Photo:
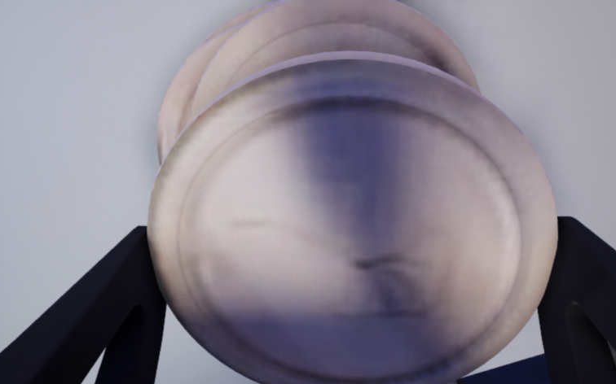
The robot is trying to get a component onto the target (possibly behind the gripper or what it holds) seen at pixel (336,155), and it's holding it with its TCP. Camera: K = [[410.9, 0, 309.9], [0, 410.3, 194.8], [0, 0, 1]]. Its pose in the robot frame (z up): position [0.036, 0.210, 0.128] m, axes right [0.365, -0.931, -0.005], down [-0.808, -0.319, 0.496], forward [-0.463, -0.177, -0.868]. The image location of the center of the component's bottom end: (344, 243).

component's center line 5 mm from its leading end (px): (344, 257)
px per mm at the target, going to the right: 3.7
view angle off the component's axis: 33°
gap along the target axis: 30 mm
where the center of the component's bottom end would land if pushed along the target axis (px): (336, 179)
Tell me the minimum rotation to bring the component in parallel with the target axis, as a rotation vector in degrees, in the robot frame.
[5, -2, 0]
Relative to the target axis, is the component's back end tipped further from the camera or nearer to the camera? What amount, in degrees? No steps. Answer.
4° nearer
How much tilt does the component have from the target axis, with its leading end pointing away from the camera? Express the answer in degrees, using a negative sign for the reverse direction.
+4
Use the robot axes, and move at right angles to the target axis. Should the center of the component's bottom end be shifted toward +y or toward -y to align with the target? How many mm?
3 mm +y
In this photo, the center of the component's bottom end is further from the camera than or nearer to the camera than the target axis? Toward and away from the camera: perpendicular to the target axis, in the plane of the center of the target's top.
further
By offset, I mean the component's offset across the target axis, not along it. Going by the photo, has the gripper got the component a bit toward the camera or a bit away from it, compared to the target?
A bit away from the camera, 7 mm.
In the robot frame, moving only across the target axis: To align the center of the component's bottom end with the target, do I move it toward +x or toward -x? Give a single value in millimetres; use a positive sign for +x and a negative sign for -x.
+7
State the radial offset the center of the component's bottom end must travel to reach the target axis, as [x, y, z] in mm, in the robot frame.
[6.7, 3.1, 0.0]
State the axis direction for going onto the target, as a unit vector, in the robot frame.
[0.00, 0.00, -1.00]
